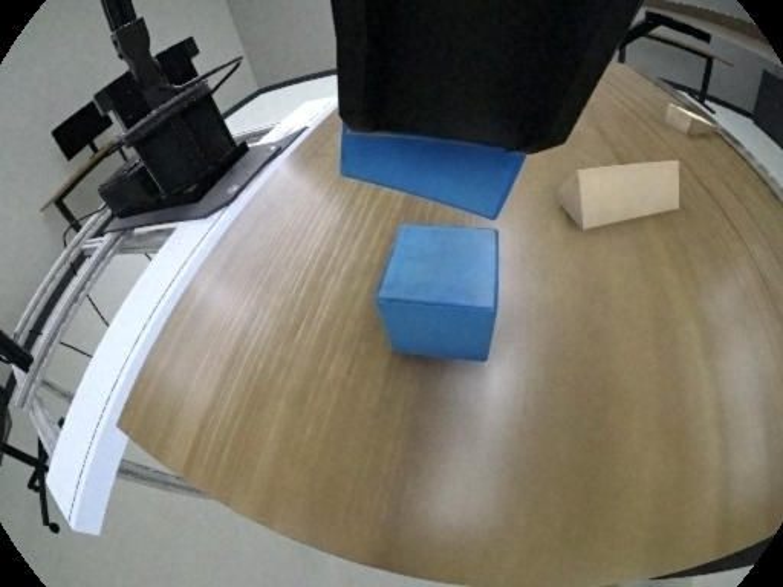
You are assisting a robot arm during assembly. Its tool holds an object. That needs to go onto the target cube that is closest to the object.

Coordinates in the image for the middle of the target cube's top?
[441, 259]

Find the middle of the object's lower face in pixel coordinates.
[429, 160]

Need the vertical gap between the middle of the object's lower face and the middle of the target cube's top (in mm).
31

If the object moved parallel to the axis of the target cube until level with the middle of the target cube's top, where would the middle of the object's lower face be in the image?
[440, 264]

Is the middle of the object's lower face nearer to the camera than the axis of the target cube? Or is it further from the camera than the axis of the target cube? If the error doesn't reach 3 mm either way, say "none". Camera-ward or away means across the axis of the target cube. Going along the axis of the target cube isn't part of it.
none

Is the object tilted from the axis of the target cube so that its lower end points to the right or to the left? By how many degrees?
19 degrees left

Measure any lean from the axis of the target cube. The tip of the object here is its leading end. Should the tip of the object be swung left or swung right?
It should be swung right.

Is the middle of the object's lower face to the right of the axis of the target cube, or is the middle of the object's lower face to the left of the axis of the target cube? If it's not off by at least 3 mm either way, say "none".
none

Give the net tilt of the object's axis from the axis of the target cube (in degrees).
19
